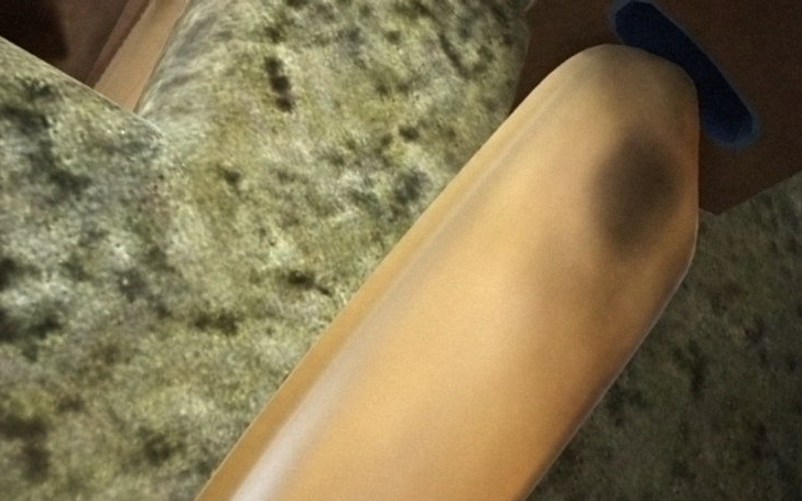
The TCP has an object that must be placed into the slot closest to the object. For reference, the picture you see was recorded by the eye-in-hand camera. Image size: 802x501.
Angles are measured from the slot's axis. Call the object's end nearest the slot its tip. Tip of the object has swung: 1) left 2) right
2
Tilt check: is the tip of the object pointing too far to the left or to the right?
right
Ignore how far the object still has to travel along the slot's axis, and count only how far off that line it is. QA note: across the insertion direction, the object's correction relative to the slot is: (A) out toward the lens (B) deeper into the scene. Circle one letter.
B
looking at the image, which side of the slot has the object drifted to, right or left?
left
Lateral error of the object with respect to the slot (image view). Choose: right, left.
Left
